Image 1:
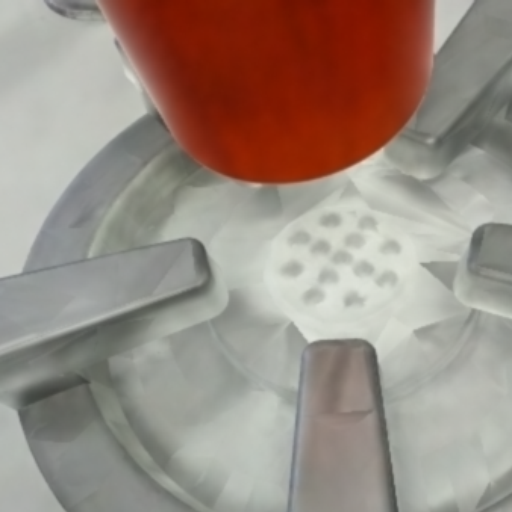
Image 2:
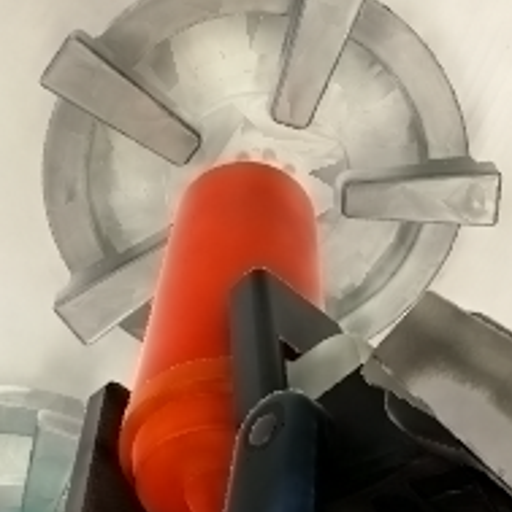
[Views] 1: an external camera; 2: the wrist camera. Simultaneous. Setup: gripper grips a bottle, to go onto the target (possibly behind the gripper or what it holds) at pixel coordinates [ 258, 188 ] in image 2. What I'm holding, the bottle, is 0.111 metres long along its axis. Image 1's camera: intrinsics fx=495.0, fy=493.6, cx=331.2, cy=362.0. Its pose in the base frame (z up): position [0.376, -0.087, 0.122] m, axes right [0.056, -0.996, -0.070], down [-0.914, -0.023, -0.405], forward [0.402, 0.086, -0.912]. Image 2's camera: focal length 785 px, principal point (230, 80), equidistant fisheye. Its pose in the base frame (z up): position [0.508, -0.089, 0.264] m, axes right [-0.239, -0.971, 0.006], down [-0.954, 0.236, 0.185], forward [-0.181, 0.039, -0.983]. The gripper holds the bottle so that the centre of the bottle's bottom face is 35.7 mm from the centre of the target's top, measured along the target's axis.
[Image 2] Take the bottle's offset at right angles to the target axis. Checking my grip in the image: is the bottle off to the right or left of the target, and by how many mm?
Left, 4.5 mm
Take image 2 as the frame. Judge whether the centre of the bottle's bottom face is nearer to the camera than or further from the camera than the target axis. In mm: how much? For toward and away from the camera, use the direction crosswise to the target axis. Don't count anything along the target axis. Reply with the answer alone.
nearer, 3.0 mm
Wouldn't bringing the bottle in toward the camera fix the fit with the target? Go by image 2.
No
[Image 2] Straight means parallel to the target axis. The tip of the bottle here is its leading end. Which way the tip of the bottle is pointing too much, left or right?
It points too much to the right.
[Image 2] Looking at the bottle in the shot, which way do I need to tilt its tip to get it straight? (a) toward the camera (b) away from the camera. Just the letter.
b
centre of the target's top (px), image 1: (339, 260)
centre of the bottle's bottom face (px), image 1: (295, 77)
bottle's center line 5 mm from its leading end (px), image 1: (286, 42)
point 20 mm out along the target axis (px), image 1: (332, 184)
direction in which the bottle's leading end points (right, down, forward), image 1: [0.14, 0.32, 0.94]
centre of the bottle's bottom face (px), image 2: (245, 223)
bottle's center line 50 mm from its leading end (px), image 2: (241, 337)
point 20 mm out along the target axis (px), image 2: (261, 211)
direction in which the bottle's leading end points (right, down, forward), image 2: [0.03, -0.29, 0.96]
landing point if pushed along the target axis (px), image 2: (242, 180)
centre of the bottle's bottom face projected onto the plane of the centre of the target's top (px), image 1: (319, 244)
